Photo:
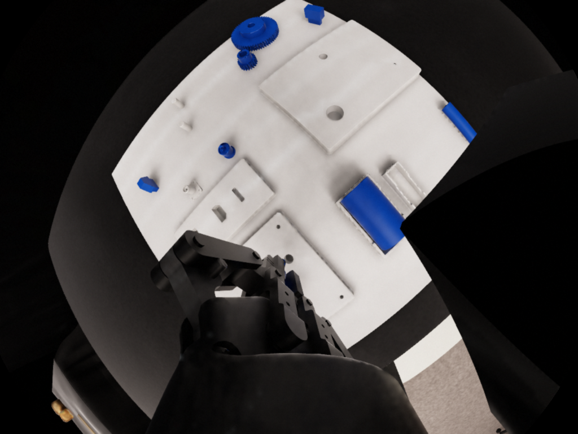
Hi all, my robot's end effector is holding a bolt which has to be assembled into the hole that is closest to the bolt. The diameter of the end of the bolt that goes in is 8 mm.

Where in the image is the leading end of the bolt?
(281, 262)
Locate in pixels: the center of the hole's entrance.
(288, 259)
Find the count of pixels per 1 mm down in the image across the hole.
1.0
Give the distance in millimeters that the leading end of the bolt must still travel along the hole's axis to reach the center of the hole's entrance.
Can't tell exactly at this size: about 7 to 29 mm. A closer look would help.
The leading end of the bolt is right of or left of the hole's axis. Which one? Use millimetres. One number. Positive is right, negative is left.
-4.1
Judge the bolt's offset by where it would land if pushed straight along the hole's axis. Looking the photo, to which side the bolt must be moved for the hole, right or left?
Right
